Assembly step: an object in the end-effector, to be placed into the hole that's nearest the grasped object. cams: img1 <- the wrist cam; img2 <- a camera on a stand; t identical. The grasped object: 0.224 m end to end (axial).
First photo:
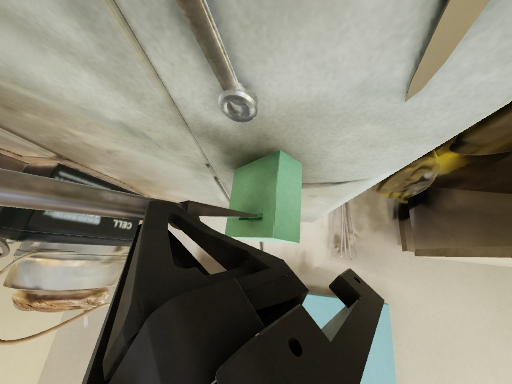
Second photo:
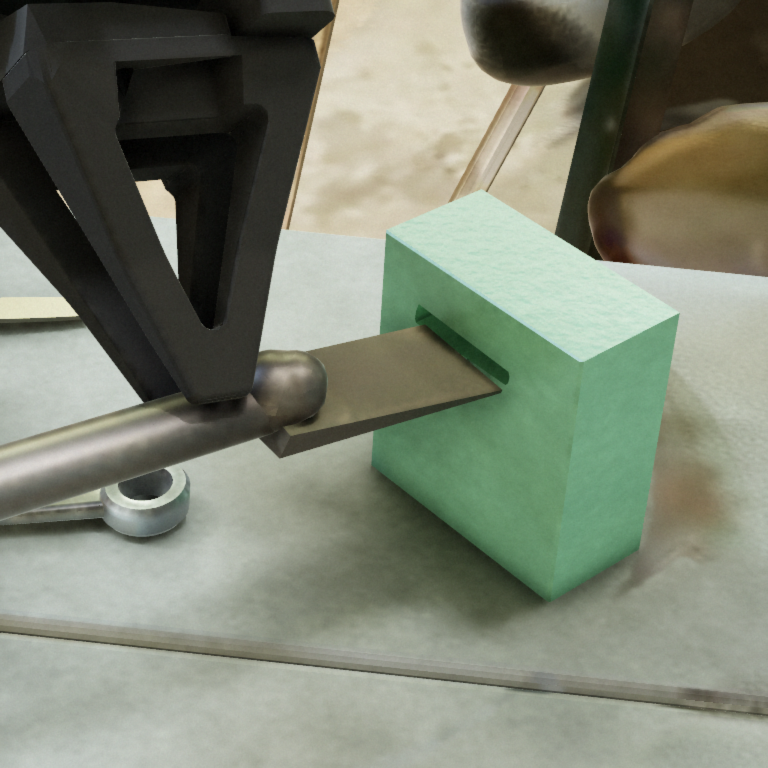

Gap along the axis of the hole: 0.003 m
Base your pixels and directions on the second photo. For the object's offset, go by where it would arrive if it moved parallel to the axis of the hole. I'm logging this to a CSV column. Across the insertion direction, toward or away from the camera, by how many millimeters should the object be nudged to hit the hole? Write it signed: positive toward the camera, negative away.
-2
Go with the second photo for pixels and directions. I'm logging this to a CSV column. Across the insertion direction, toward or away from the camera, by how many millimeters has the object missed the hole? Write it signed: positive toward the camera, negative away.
2
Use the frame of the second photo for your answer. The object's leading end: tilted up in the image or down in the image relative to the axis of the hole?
Down
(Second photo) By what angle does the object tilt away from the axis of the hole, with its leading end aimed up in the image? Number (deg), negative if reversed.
-8
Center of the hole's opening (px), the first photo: (249, 217)
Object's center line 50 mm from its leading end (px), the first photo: (192, 209)
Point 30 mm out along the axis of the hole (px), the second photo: (367, 389)
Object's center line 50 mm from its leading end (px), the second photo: (289, 408)
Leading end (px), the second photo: (462, 357)
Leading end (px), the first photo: (244, 216)
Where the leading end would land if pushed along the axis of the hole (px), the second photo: (472, 353)
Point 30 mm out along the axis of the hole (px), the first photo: (220, 210)
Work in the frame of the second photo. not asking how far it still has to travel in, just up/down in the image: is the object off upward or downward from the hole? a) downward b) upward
a
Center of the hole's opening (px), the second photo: (461, 344)
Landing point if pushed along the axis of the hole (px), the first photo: (247, 217)
